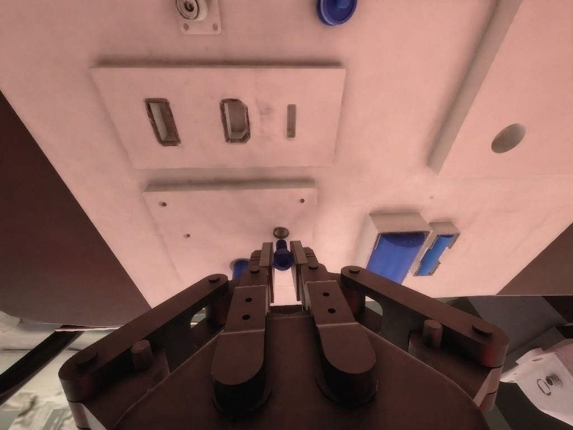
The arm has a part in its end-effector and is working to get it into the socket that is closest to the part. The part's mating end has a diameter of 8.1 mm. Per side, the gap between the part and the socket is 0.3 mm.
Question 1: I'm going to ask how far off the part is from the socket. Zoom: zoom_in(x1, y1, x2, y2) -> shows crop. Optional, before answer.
zoom_in(220, 200, 320, 300)
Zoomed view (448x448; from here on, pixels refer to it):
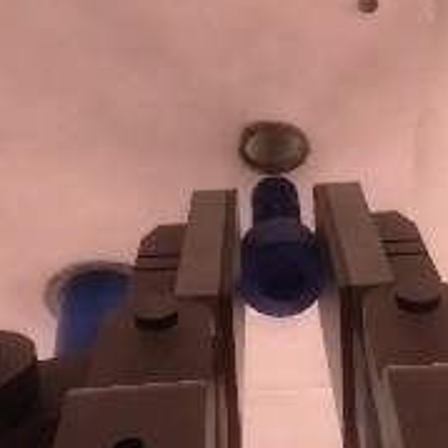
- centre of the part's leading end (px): (274, 197)
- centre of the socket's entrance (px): (272, 148)
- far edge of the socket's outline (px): (273, 167)
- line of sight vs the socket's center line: 44°
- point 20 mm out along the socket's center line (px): (277, 240)
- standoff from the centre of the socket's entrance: 2.8 mm
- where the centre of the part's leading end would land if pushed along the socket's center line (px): (274, 185)

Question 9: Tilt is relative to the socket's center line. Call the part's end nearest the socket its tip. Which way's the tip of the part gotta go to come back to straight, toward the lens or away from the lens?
Toward

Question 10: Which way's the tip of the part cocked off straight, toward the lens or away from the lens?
Away

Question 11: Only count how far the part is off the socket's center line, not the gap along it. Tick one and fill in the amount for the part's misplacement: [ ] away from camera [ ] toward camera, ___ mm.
Away from camera, 8.8 mm

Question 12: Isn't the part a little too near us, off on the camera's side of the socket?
No
